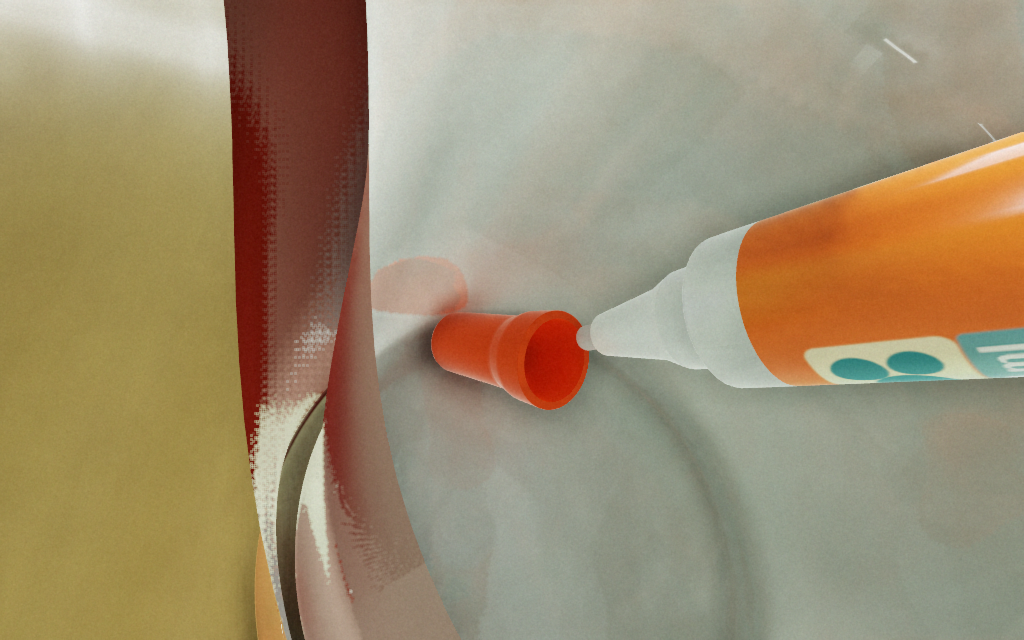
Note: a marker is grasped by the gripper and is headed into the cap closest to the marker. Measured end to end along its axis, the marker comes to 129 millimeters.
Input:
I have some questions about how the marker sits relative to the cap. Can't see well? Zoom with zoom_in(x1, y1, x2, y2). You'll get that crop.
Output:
zoom_in(450, 190, 760, 500)
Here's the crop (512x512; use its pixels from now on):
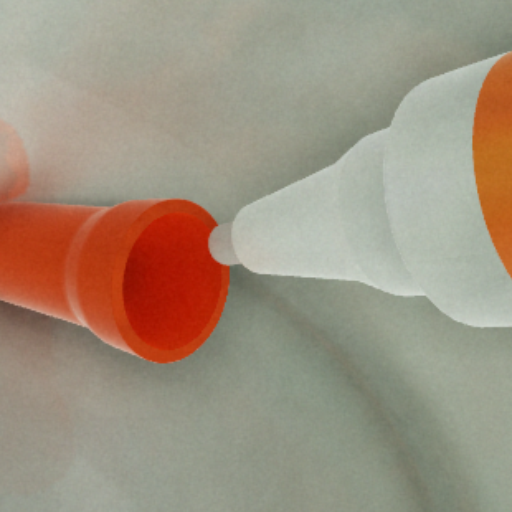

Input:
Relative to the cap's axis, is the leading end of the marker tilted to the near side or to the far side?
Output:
far side

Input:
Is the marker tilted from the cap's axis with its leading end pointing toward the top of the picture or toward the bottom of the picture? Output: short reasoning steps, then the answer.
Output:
Leading end at (218, 245)
20 mm back along its center line: (405, 211)
If it were straight, that would be at (426, 274)
The difference has a component of 57.2 px toward the top of the picture
At about 14.0 px/mm, that's 57.2 / 14.0 = 4.1 mm
Its rear end leans asin(4.1 / 20) = 12° that way, so its leading end points toward the bottom of the picture
So: down

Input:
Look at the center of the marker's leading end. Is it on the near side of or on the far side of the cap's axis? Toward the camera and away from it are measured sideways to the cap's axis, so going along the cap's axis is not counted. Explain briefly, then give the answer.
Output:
Leading end at (218, 245), cap at (174, 281)
Gap along the axis ≈ 2.6 mm
Pushed straight in, it lands at (198, 243)
Its miss has a component of 17.5 px to the far side
Scale that way ≈ 7.45 px/mm
Offset = 17.5 / 7.45 = 2.3 mm
So: far side
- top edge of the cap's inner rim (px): (185, 213)
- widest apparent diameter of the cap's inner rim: 138 px
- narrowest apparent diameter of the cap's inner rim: 97 px
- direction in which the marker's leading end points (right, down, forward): [-0.53, 0.16, 0.83]
